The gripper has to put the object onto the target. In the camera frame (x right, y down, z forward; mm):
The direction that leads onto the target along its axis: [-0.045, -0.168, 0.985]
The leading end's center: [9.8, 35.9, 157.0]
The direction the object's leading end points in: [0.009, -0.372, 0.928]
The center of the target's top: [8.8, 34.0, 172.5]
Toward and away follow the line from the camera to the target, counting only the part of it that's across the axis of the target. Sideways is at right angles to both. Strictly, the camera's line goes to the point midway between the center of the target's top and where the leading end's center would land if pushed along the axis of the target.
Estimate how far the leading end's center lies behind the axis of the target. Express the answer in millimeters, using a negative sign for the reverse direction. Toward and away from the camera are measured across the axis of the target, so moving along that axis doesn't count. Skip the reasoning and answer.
-0.6
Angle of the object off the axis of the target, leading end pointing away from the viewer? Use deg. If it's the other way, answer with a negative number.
-11
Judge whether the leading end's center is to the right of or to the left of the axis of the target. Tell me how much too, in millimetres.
right, 0.4 mm
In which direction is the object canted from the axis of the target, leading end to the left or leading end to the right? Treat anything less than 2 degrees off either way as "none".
right
